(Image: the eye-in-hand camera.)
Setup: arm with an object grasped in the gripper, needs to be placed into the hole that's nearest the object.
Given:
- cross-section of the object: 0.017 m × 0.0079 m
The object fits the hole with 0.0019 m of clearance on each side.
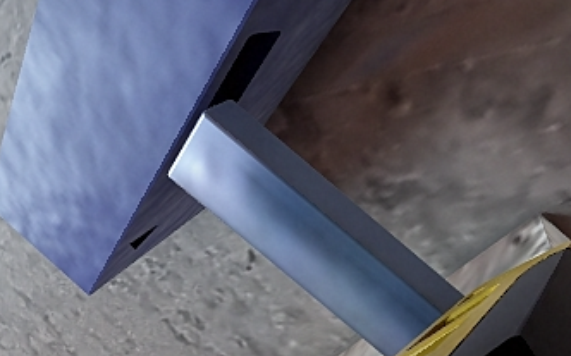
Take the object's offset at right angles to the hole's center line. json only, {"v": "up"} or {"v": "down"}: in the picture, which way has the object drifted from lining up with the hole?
{"v": "down"}

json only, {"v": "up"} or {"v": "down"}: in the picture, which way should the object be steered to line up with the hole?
{"v": "up"}

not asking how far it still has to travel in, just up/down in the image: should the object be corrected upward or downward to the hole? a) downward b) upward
b

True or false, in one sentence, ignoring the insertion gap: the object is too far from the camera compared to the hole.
False, it is not too far from the camera.

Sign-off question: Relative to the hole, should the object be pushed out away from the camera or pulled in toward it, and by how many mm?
Out away from the camera, 5.5 mm

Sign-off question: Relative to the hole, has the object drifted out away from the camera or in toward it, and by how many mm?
In toward the camera, 5.5 mm

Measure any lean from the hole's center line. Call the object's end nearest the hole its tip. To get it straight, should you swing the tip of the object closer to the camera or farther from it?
farther

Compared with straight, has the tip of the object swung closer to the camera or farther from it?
closer

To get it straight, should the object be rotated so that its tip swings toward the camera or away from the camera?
Away from the camera
